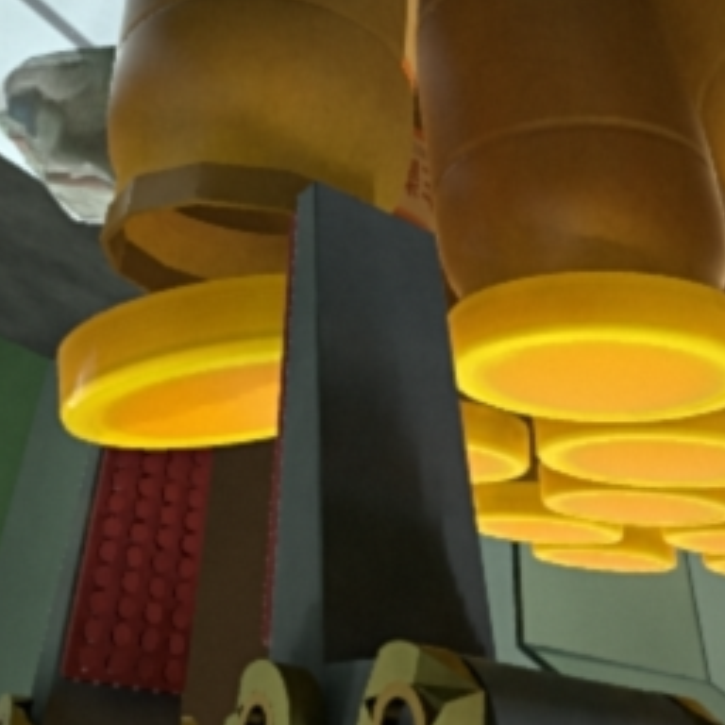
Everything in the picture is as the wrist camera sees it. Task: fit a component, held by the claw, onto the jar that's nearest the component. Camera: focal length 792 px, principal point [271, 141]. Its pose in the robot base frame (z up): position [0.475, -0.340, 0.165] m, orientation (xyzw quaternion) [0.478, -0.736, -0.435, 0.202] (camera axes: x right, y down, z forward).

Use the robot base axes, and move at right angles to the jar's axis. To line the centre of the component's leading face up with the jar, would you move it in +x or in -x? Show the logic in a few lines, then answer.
Move right ≈ -0.2 mm, along [-0.54, -0.84, 0.00]
Move away from the camera ≈ -1.3 mm, along [-0.84, 0.54, 0.00]
x: -0.2 × -0.54 + -1.3 × -0.84 = 1.2 mm
Answer: +x
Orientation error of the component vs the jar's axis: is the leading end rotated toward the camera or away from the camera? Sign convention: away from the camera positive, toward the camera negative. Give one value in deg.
0
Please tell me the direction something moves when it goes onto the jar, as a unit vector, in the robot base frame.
[0.00, 0.00, -1.00]
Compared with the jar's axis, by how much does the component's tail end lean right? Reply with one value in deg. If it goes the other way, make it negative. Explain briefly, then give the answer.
Leading end at [235, 342]
10 mm back along its center line: [242, 401]
If it were straight, that would be at [226, 401]
The difference has a component of 15.7 px right
At about 6.03 px/mm, that's 15.7 / 6.03 = 2.6 mm
Its tail end leans asin(2.6 / 10) = 15° that way, so its leading end points left
Answer: 15
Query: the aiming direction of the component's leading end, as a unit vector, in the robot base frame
[0.14, 0.22, -0.97]
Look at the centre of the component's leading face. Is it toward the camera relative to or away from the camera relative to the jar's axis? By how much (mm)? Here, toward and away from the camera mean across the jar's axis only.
1.3 mm away
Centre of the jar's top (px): [244, 271]
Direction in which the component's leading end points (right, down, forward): [-0.14, -0.84, 0.52]
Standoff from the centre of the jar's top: 12.7 mm
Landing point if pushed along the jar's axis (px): [245, 274]
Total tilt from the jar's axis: 15°
